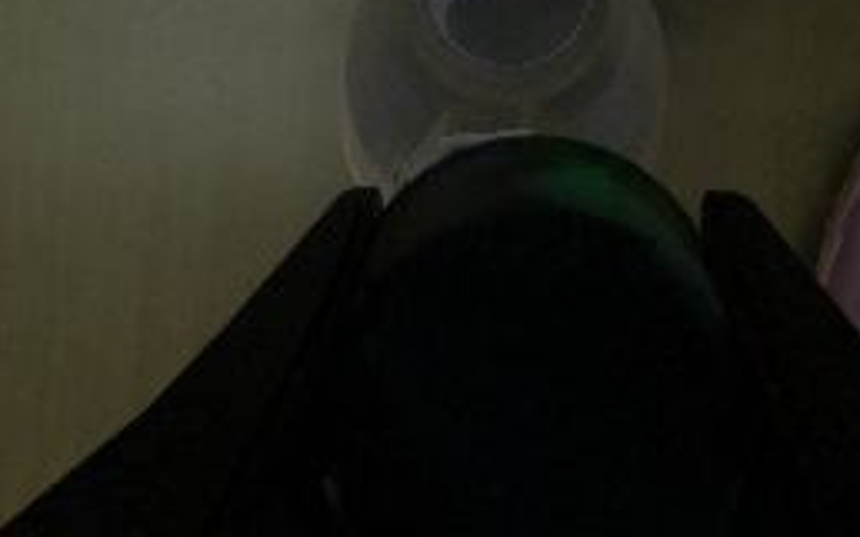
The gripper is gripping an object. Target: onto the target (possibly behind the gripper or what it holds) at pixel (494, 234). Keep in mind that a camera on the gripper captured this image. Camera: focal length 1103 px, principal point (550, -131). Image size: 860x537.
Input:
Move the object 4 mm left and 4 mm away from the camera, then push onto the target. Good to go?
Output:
Yes. It's already straight, so go ahead.

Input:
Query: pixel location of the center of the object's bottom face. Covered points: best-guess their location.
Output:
(533, 322)

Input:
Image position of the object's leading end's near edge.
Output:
(536, 133)

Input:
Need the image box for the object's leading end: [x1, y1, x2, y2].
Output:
[344, 135, 721, 508]

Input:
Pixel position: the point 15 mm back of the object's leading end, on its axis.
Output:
(534, 412)

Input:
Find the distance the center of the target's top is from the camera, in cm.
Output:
13.2 cm

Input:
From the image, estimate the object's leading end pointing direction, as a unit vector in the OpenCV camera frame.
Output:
[-0.02, -0.01, 1.00]

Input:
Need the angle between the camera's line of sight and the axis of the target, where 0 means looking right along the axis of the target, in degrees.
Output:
20 degrees

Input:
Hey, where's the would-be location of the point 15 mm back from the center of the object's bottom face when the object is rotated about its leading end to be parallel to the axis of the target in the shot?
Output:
(536, 414)

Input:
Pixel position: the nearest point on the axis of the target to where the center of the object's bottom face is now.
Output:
(486, 366)

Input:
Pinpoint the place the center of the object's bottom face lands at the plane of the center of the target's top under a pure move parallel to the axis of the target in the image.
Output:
(529, 201)

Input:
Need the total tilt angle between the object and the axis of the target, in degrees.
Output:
1 degree
